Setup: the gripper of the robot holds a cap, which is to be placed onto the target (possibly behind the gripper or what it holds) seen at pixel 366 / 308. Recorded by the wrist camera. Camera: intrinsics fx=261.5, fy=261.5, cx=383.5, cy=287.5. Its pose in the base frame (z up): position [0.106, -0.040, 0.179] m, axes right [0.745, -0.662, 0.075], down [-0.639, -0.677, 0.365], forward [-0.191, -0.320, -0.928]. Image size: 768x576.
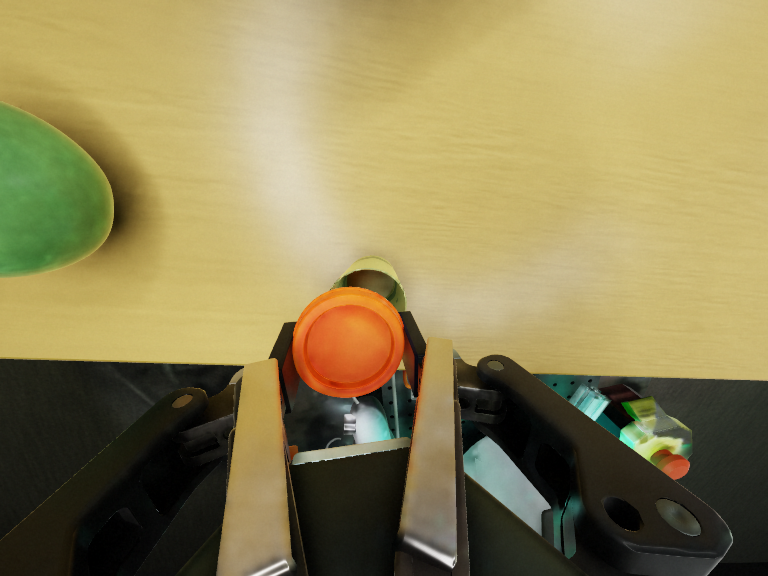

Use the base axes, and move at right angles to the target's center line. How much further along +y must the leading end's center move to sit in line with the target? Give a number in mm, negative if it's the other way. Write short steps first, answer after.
Move right ≈ 8.1 mm, along [0.70, -0.71, 0.00]
Move to the far side ≈ -5.7 mm, along [-0.71, -0.70, 0.00]
y: 8.1 × -0.71 + -5.7 × -0.7 = -1.8 mm
So: -1.8
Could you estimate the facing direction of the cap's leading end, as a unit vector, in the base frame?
[-0.09, -0.06, -0.99]
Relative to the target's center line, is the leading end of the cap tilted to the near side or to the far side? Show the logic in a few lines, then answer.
Leading end at [349, 341]
10 mm back along its center line: [348, 351]
If it were straight, that would be at [348, 354]
The difference has a component of 2.1 px to the near side
At about 1.96 px/mm, that's 2.1 / 1.96 = 1.1 mm
Its rear end leans asin(1.1 / 10) = 6° that way, so its leading end points to the far side
So: far side
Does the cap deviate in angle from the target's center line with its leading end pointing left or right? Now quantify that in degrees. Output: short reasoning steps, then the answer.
Leading end at [349, 341]
10 mm back along its center line: [348, 351]
If it were straight, that would be at [348, 354]
The difference has a component of 0.5 px right
At about 2.34 px/mm, that's 0.5 / 2.34 = 0.2 mm
Its rear end leans asin(0.2 / 10) = 1° that way, so its leading end points left
So: left, 1 deg
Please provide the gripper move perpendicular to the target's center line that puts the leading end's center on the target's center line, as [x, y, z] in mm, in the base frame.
[9.8, -1.8, 0.0]
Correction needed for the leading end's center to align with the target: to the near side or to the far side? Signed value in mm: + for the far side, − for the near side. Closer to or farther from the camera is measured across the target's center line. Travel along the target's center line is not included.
-5.7
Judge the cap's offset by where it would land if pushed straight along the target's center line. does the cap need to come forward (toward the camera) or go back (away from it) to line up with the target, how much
forward, 5.7 mm
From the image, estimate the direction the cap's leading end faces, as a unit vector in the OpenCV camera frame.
[-0.10, -0.26, 0.96]
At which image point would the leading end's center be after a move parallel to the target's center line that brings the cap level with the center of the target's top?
[351, 317]
